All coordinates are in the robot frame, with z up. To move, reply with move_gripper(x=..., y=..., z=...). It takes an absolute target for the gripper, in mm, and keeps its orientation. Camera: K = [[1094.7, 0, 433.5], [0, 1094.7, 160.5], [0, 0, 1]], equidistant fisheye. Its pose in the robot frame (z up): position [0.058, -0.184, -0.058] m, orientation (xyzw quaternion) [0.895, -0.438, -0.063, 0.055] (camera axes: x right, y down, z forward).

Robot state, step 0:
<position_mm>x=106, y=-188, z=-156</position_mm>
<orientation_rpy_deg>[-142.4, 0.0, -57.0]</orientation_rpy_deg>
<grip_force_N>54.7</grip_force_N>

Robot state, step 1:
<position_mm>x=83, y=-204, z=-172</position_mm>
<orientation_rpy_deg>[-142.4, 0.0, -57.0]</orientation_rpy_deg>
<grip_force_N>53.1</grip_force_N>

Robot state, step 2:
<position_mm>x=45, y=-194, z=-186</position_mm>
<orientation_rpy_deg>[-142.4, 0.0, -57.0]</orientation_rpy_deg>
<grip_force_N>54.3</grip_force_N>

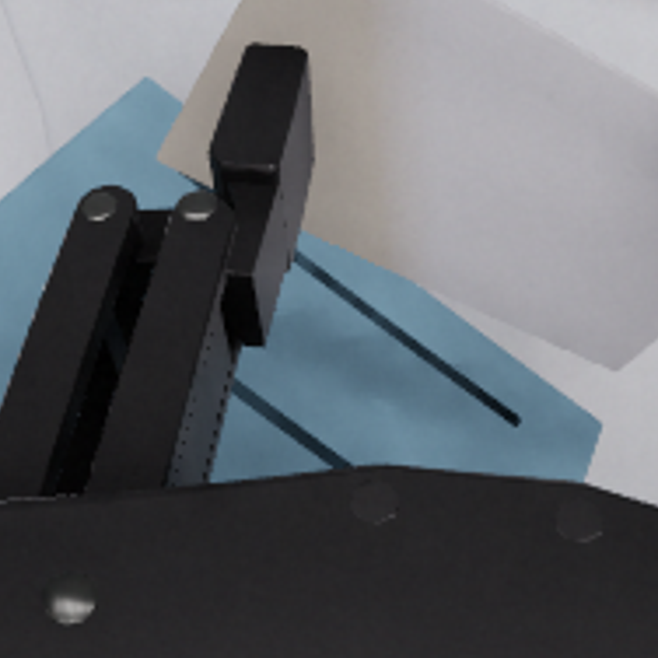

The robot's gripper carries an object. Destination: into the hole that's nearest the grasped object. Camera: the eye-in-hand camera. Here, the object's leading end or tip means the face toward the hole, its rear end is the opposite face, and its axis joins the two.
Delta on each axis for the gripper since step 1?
x=-38, y=10, z=-14
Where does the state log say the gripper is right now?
x=45, y=-194, z=-186
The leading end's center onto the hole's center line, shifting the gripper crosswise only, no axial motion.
move_gripper(x=42, y=-193, z=-180)
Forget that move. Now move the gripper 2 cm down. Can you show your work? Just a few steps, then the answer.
Now at x=45, y=-194, z=-186
Move by x=0, y=0, z=-20
x: 45 + 0 = 45
y: -194 + 0 = -194
z: -186 - 20 = -206
Answer: move_gripper(x=45, y=-194, z=-206)
